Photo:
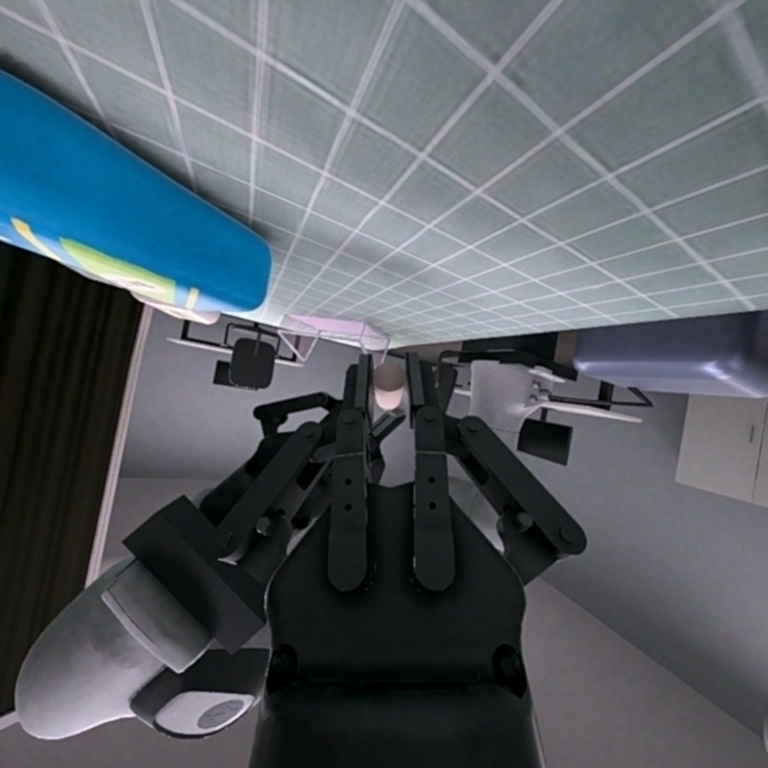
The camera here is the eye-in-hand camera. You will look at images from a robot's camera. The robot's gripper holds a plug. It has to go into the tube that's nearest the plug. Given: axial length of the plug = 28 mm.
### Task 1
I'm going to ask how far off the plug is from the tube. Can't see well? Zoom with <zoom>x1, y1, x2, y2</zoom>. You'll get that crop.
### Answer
<zoom>340, 350, 440, 450</zoom>
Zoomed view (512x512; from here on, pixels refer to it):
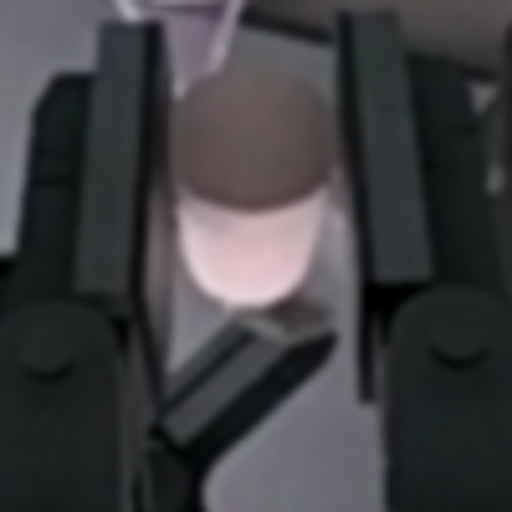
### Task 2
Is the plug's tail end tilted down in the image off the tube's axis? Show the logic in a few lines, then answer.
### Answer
Leading end at (248, 250)
20 mm back along its center line: (251, 169)
If it were straight, that would be at (266, 260)
The difference has a component of 90.8 px up in the image
At about 8.86 px/mm, that's 90.8 / 8.86 = 10.2 mm
Its tail end leans asin(10.2 / 20) = 31° that way, so its leading end points down in the image
Answer: No
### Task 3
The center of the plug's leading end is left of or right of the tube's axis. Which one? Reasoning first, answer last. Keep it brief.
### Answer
Leading end at (248, 250), tube at (291, 266)
Gap along the axis ≈ 5.5 mm
Pushed straight in, it lands at (243, 248)
Its miss has a component of 47.7 px left
Scale that way ≈ 7.69 px/mm
Offset = 47.7 / 7.69 = 6.2 mm
Answer: Left
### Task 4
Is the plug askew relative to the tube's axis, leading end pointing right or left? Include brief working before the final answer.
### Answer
Leading end at (248, 250)
20 mm back along its center line: (251, 169)
If it were straight, that would be at (266, 260)
The difference has a component of 12.6 px left
At about 8.81 px/mm, that's 12.6 / 8.81 = 1.4 mm
Its tail end leans asin(1.4 / 20) = 4° that way, so its leading end points right
Answer: Right
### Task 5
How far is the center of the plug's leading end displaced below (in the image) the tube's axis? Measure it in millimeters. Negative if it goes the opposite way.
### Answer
-2.4
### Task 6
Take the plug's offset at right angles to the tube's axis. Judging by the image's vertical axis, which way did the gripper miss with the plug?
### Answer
Up
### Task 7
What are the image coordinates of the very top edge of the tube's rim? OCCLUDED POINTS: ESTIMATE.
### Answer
(291, 201)
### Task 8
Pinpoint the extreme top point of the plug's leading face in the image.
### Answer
(247, 196)
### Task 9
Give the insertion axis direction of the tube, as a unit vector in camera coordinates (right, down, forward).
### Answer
[-0.09, 0.00, 1.00]
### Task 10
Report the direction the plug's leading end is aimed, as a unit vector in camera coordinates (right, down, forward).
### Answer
[0.00, 0.51, 0.86]
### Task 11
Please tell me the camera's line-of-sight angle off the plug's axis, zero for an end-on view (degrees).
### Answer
28°
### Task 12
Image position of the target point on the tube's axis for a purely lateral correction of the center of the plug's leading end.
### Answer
(297, 269)
